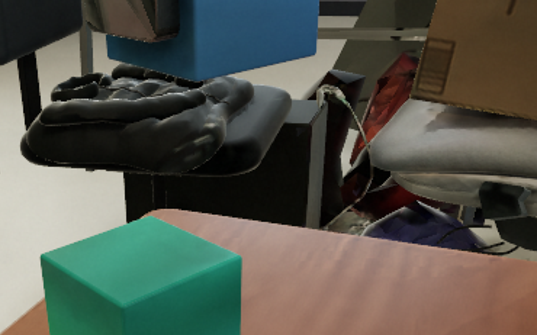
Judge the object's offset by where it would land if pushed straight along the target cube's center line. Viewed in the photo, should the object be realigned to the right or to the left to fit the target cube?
Left
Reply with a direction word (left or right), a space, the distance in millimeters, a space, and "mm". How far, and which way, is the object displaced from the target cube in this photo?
right 15 mm
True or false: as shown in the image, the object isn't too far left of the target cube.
True
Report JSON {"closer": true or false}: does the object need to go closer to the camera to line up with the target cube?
{"closer": true}
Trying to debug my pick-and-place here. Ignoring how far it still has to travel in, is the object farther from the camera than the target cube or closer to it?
Farther
